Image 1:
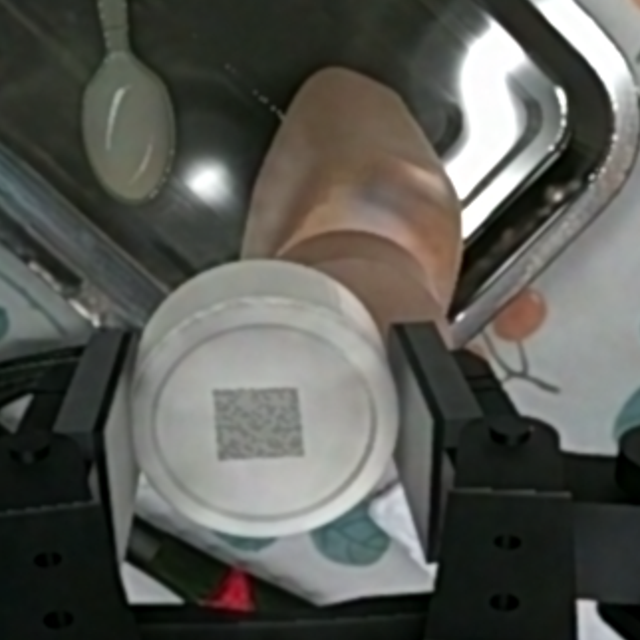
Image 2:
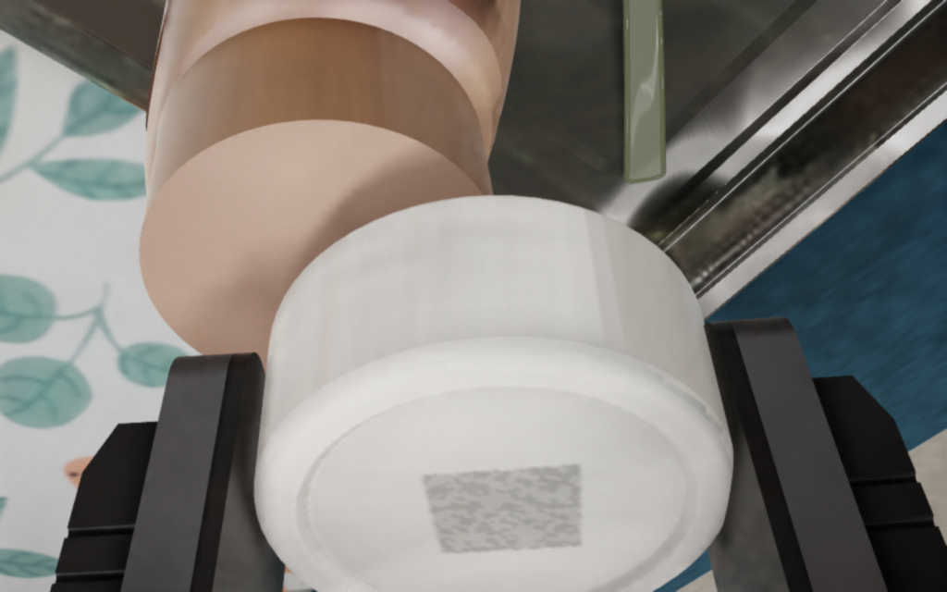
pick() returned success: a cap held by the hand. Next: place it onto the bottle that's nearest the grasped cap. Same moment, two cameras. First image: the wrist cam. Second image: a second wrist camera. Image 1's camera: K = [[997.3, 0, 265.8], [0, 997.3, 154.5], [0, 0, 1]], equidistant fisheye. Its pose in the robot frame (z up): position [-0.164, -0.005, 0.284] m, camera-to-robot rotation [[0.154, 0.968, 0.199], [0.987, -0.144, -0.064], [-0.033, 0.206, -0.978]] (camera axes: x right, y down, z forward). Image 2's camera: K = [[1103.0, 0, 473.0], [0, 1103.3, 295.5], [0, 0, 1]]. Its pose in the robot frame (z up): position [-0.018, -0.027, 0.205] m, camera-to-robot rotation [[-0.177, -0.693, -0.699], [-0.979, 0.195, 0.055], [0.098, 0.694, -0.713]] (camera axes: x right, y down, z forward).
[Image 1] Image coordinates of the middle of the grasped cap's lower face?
(261, 377)
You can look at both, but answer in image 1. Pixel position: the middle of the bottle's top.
(350, 357)
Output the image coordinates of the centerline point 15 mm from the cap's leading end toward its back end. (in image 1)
(263, 419)
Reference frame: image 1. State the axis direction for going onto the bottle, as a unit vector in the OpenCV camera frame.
[0.03, -0.21, 0.98]
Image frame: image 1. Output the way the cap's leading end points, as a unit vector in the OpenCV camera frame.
[-0.03, -0.21, 0.98]
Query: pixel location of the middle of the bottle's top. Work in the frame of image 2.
(324, 269)
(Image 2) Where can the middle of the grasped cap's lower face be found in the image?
(487, 360)
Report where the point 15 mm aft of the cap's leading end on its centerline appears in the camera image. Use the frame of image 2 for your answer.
(495, 489)
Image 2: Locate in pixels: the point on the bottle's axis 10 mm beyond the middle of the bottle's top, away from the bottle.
(325, 340)
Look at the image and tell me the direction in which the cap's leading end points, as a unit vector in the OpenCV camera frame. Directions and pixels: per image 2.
[-0.04, -0.70, 0.72]
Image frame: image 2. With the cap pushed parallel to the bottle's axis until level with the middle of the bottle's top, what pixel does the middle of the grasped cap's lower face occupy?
(474, 269)
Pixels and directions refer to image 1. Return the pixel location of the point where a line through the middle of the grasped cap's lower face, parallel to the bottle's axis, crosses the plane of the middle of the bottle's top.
(263, 347)
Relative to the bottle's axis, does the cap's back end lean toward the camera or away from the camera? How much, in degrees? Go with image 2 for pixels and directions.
0°
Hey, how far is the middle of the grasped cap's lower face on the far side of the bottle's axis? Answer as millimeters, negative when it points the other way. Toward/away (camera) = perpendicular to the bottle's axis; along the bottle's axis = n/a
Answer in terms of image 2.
1.6
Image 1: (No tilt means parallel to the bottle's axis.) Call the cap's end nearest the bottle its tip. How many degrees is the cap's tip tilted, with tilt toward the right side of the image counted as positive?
-4°
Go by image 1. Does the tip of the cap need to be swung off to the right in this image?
Yes.
